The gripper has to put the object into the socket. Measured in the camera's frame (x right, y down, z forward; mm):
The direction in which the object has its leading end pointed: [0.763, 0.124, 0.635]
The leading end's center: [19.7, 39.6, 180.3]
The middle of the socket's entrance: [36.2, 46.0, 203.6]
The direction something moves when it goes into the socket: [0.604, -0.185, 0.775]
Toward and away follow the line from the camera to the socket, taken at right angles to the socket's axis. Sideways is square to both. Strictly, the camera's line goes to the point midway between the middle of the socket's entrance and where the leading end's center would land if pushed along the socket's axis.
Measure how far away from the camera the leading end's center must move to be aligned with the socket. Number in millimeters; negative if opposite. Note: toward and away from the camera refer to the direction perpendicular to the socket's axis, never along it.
+8.0
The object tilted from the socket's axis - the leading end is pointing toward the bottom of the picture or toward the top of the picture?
Down
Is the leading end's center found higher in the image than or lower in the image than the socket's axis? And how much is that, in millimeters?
8.4 mm higher
